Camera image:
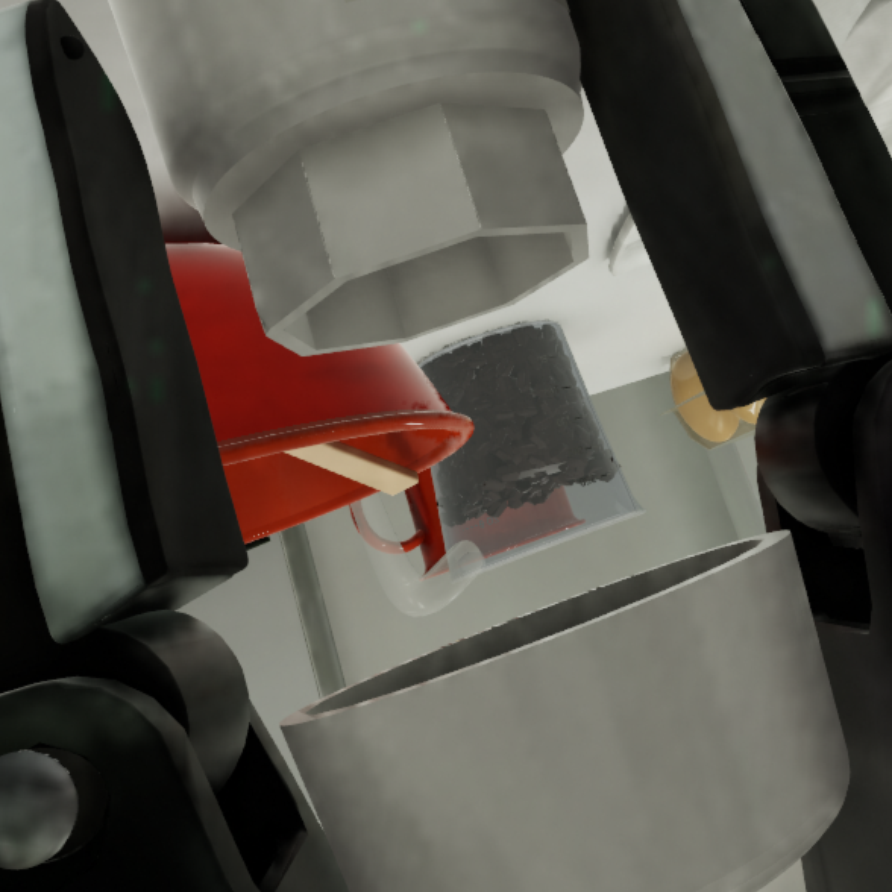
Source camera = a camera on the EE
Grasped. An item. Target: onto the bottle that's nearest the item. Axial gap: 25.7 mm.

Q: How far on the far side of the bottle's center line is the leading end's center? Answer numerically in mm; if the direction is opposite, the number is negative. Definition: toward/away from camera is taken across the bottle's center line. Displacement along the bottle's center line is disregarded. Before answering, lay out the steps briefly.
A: Leading end at (540, 621), bottle at (438, 293)
Gap along the axis ≈ 25.7 mm
Pushed straight on, it lands at (424, 246)
Its miss has a component of 48.4 px to the near side
Scale that way ≈ 3.57 px/mm
Offset = 48.4 / 3.57 = 13.6 mm
Answer: -13.6

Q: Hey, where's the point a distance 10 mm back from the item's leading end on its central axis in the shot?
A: (595, 791)

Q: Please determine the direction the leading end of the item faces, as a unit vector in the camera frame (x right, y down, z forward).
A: [-0.33, -0.90, 0.30]

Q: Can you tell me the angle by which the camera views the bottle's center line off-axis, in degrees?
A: 75°

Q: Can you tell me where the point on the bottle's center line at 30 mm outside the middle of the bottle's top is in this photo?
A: (555, 671)
